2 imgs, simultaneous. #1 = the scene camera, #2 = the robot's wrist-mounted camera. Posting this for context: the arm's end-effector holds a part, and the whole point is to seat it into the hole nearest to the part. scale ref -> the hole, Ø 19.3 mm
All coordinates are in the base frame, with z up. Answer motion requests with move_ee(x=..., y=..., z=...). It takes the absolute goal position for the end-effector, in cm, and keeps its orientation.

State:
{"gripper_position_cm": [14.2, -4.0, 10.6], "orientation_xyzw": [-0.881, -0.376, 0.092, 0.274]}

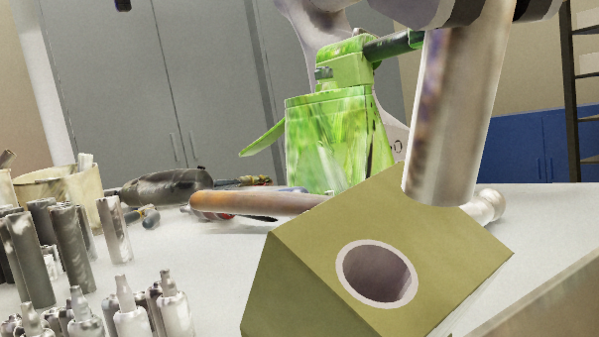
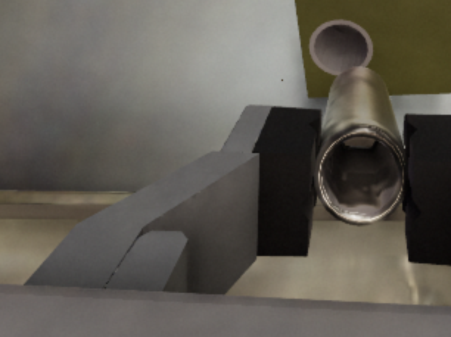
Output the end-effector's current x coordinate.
14.2 cm
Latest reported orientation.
[-0.881, -0.376, 0.092, 0.274]
